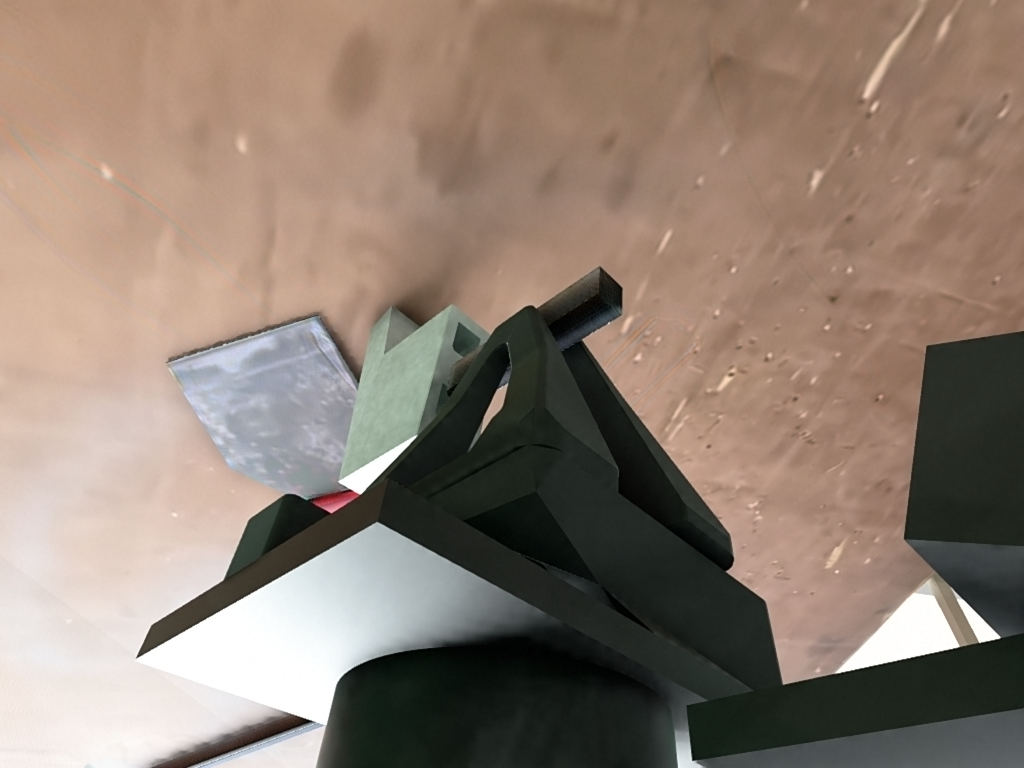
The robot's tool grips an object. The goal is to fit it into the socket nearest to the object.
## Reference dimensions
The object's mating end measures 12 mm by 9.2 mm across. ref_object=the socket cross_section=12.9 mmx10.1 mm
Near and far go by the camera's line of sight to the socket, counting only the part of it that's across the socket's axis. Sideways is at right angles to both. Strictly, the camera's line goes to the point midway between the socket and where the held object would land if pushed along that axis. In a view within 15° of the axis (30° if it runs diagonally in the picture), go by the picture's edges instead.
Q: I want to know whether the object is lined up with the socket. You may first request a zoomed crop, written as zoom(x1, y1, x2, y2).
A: zoom(390, 330, 510, 450)
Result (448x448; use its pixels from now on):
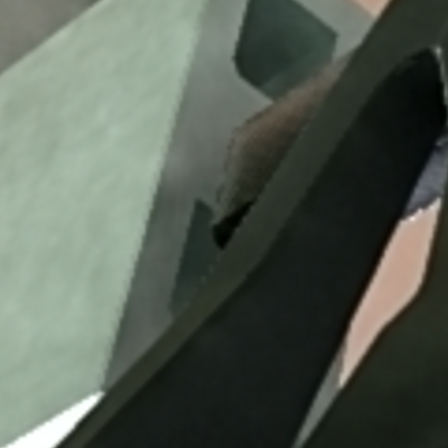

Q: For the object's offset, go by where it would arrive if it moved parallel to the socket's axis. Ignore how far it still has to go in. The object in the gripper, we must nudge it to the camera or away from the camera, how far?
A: To the camera, 4.0 mm.

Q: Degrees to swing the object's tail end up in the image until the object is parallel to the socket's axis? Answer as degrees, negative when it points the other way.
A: 0
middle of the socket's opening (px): x=228, y=290
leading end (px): x=263, y=213
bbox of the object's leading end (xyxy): [207, 128, 316, 298]
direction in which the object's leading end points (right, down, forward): [-0.70, 0.40, 0.59]
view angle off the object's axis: 50°
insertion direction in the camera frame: [-0.70, 0.42, 0.57]
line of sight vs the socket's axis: 49°
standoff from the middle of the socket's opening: 4.0 mm
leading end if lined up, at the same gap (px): x=261, y=270
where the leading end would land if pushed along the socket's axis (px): x=231, y=233
